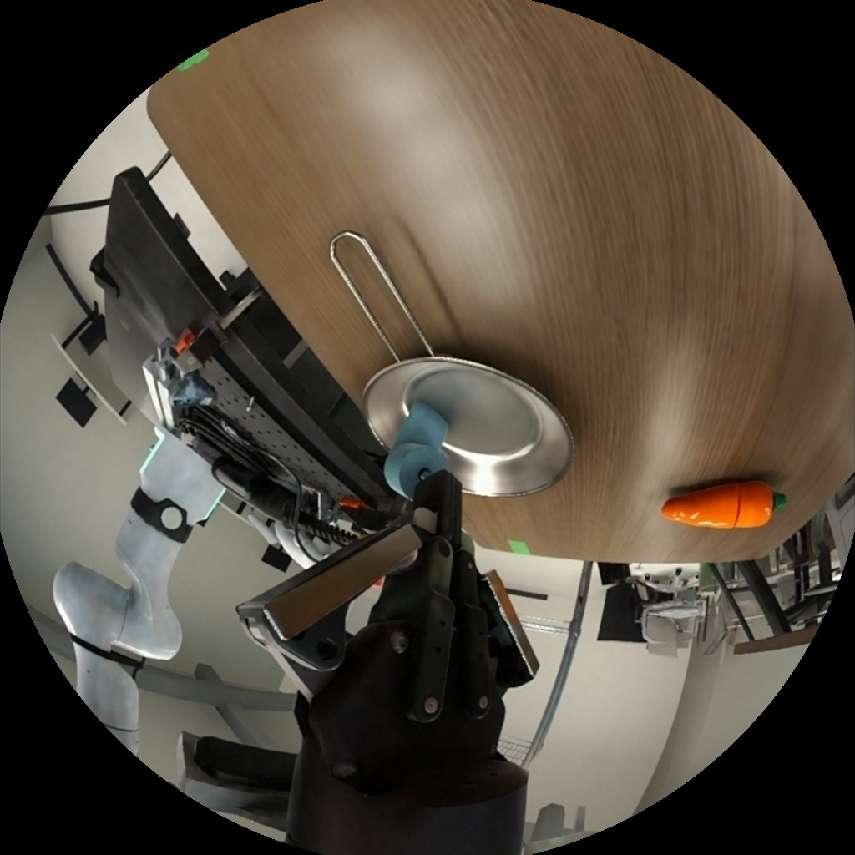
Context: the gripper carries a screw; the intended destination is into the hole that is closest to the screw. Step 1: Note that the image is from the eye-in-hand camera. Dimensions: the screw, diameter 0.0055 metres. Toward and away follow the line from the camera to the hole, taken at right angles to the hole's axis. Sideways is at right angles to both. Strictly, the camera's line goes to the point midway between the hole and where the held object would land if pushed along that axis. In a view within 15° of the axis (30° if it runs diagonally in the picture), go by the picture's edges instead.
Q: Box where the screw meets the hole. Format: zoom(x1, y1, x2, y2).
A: zoom(370, 430, 470, 530)
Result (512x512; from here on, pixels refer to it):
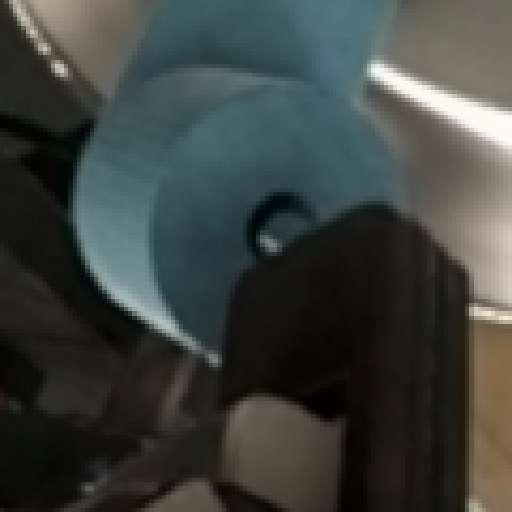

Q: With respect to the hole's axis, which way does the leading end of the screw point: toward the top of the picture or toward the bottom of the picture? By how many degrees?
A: Hard to tell from this view: somewhere between 39 degrees up and 3 degrees down. A closer look or another angle would help.

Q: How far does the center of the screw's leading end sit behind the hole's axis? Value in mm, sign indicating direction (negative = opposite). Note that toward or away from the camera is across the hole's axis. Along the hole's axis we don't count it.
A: -1.9

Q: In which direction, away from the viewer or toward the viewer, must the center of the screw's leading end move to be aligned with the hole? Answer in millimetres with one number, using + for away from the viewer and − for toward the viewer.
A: 1.9
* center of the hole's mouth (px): [283, 230]
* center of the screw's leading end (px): [282, 236]
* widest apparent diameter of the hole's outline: 80 px
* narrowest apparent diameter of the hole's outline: 70 px
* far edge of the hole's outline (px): [316, 243]
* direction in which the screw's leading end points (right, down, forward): [-0.42, -0.12, 0.90]
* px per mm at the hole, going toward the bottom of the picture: 9.2
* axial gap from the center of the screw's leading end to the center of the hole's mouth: 3.9 mm
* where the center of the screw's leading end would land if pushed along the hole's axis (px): [266, 230]
